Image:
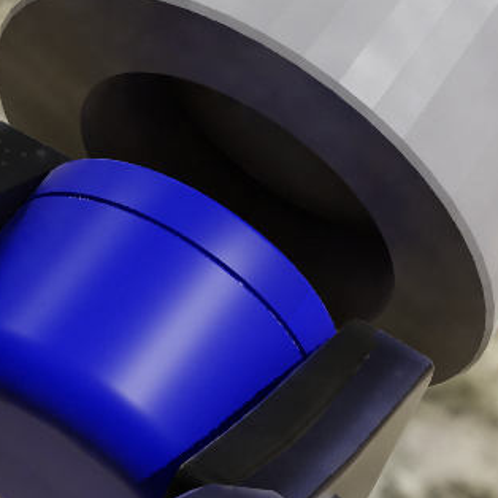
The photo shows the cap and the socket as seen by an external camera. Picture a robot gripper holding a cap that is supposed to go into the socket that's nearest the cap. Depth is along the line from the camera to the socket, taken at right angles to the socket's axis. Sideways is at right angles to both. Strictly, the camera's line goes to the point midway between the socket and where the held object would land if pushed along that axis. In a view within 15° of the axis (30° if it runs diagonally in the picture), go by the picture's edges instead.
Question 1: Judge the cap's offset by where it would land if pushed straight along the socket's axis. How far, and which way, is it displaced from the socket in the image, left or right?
0.8 mm right
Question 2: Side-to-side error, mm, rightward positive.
0.8 mm
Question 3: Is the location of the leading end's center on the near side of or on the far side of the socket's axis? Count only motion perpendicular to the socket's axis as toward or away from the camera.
near side
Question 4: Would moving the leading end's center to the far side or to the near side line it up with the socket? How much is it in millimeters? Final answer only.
far side, 3.0 mm
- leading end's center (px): (191, 280)
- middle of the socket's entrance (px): (234, 207)
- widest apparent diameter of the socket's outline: 368 px
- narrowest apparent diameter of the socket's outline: 171 px
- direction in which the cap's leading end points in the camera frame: [0.43, -0.69, 0.58]
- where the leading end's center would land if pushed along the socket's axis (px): (252, 200)
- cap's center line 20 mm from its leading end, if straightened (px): (47, 471)
